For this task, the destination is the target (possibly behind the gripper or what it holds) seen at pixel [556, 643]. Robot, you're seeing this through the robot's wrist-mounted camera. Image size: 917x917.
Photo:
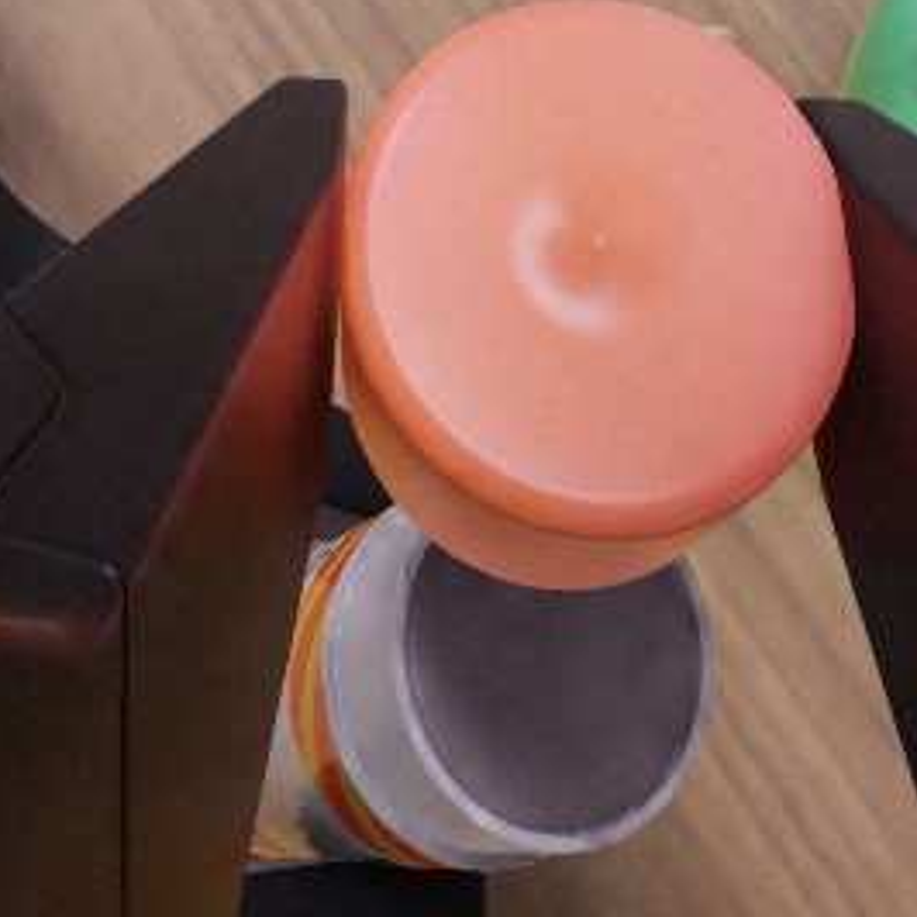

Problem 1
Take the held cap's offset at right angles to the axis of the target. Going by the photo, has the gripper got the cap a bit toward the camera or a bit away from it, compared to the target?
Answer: A bit toward the camera, 3 mm.

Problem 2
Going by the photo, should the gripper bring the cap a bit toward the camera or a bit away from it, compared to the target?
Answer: A bit away from the camera, 3 mm.

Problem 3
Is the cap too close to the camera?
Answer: Yes.

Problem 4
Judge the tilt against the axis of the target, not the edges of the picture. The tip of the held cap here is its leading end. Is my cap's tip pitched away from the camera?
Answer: Yes.

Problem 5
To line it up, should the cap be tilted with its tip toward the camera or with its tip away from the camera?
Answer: Tilt it 13° with its tip toward the camera.

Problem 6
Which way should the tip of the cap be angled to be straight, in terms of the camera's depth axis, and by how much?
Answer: Toward the camera, 13°

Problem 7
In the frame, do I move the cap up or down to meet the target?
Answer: down

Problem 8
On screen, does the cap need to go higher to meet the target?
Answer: No
